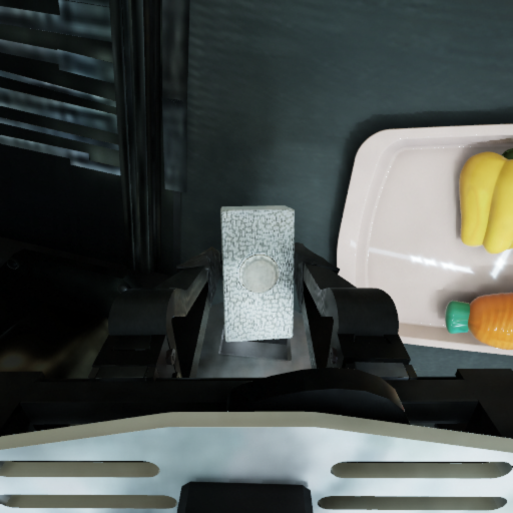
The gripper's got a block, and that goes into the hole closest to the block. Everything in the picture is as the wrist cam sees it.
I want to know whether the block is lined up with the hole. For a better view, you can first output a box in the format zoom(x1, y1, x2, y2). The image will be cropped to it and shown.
zoom(130, 130, 380, 380)
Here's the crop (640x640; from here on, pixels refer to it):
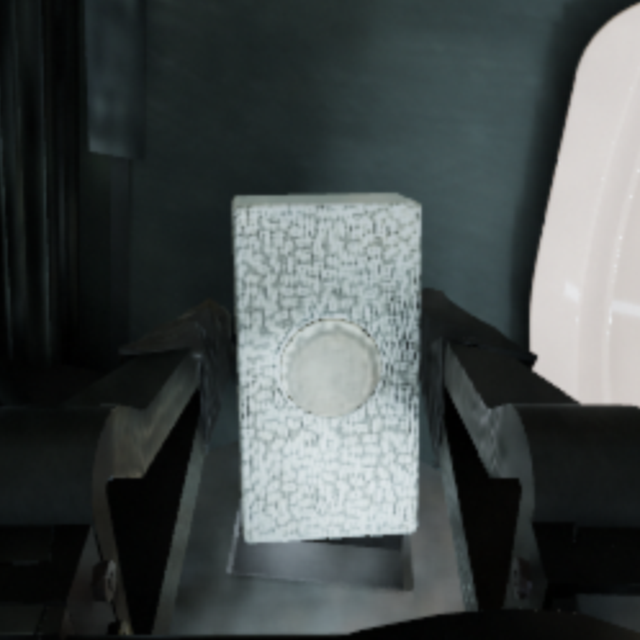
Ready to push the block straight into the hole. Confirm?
Not yet. Swing the block's rear end 7.0° right and 15.0° to the near side, pivoting on its leading end. Turn it 8.0° clockwise, as seen from its rear end. Then guide it straight in.
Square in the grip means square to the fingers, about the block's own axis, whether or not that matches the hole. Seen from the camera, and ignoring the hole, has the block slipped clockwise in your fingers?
No
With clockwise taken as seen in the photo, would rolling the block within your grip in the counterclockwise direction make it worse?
Yes
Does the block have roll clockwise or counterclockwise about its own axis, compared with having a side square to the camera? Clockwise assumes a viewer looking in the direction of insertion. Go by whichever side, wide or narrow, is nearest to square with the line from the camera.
counterclockwise
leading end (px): (325, 517)
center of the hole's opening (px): (322, 541)
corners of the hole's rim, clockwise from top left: (240, 497), (408, 513), (414, 591), (226, 573)
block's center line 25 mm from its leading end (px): (325, 408)
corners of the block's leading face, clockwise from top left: (241, 501), (397, 492), (417, 534), (243, 545)
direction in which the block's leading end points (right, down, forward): [0.01, 0.97, 0.23]
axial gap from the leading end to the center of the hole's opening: 7.7 mm
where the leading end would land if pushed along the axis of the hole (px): (322, 543)
